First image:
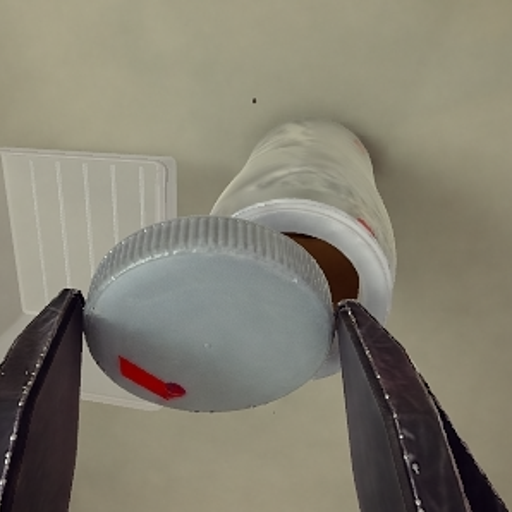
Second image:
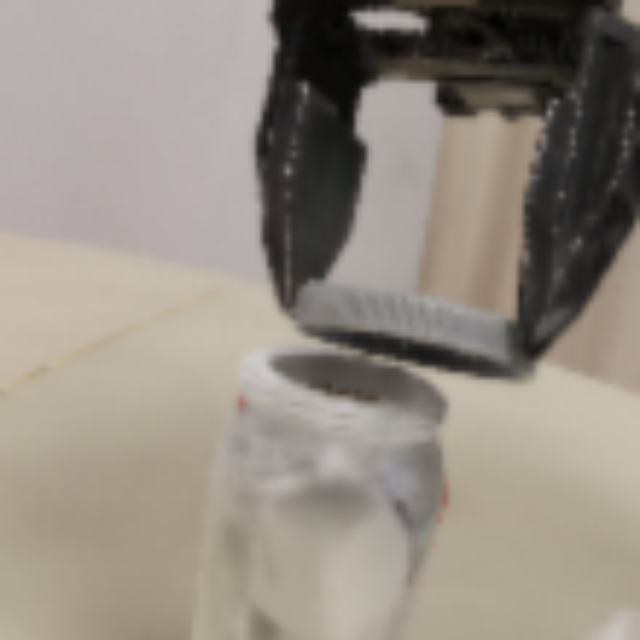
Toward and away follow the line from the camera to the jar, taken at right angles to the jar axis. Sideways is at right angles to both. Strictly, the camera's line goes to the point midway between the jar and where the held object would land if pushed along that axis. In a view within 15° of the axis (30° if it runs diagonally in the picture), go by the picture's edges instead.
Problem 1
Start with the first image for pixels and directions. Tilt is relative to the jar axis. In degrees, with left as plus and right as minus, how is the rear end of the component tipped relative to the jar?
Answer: -14°
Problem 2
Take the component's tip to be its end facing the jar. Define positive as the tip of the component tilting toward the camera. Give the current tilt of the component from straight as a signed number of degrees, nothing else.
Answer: 15
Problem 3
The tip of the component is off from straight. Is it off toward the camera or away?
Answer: toward
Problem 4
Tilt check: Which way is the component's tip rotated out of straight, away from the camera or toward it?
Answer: The tip is rotated 15° toward the camera.
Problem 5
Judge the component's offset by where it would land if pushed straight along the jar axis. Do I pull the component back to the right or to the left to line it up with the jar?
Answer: right
